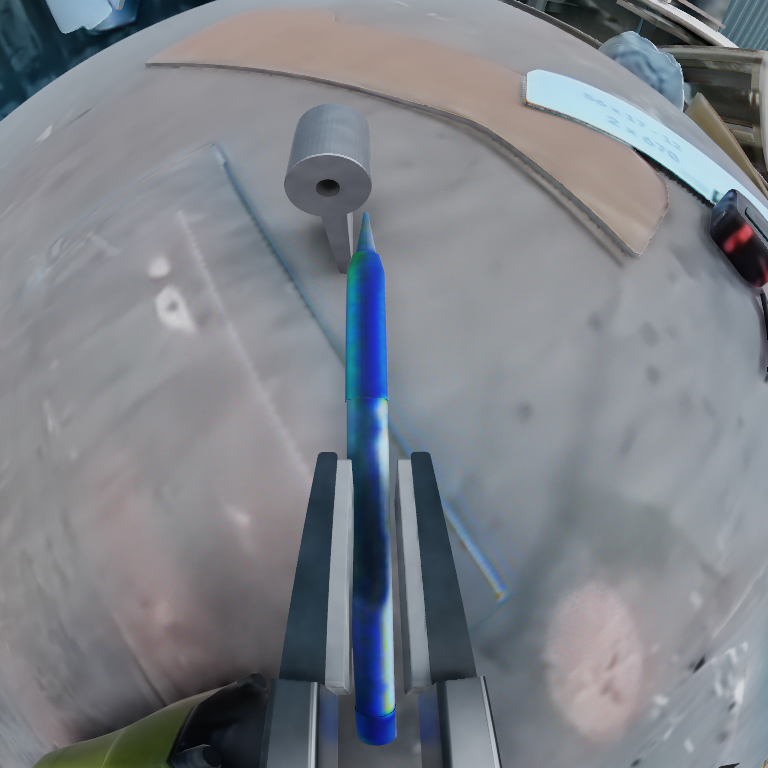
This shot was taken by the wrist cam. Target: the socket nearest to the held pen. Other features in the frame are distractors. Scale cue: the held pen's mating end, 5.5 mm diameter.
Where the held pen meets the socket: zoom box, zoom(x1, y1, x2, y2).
zoom(300, 150, 470, 320)
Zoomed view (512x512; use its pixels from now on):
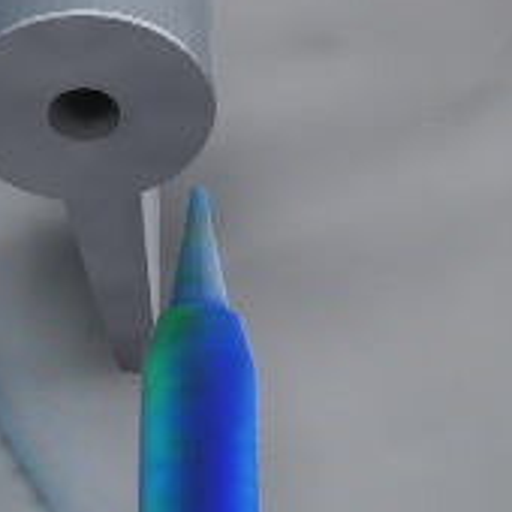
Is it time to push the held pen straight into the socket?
No. Tilt the held pen's back end 4 deg toward the viewer, pivoting on its leading end. Shift the held pen 13.0 mm to the left. Then guide it straight in.
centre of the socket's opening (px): (83, 115)
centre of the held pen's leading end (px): (197, 190)
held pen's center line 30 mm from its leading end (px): (198, 425)
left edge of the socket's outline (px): (46, 115)
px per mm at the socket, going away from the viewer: 6.2
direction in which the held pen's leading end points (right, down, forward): [-0.02, -0.97, 0.25]
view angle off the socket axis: 42 deg
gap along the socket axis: 12.2 mm
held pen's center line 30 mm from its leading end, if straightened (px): (202, 414)
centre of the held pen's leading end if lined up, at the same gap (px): (78, 187)
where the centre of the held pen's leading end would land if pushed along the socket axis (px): (196, 118)
